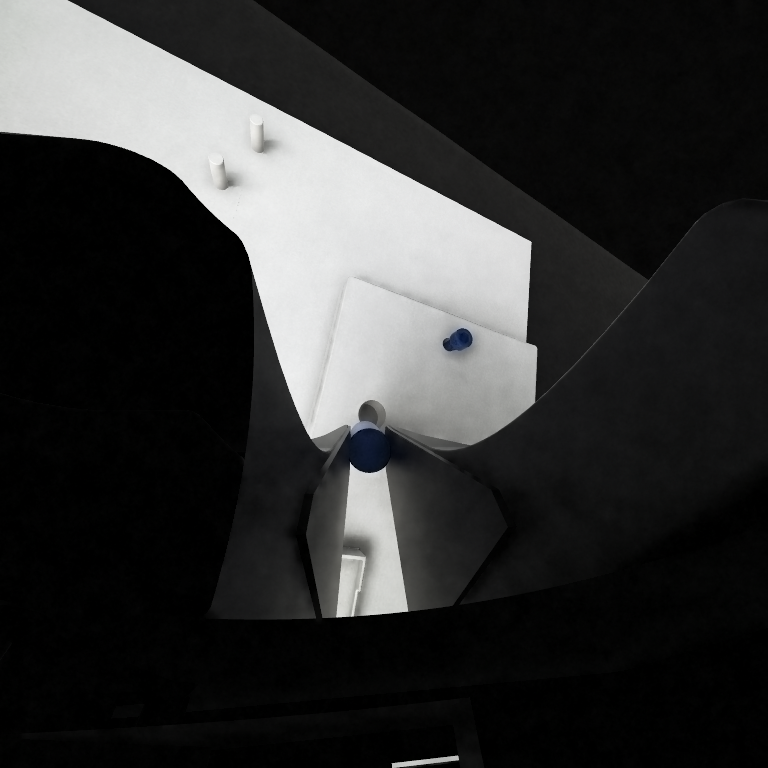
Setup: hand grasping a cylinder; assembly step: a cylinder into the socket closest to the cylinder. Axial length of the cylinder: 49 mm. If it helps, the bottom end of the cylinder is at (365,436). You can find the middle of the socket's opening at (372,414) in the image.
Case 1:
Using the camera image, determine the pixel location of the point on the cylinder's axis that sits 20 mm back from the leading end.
(366,440)
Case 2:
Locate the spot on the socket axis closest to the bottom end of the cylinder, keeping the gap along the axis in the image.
(379,412)
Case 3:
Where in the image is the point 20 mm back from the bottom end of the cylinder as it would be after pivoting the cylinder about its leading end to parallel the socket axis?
(378,434)
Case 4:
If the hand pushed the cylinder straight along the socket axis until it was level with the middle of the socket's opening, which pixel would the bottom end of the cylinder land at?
(358,437)
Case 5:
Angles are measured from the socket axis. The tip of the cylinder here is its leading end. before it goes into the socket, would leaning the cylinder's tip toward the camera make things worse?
no
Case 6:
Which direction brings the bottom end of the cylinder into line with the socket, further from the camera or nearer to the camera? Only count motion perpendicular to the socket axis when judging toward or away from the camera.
further
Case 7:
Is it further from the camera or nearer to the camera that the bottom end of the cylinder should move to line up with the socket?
further
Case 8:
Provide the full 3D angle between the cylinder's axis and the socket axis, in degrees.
17
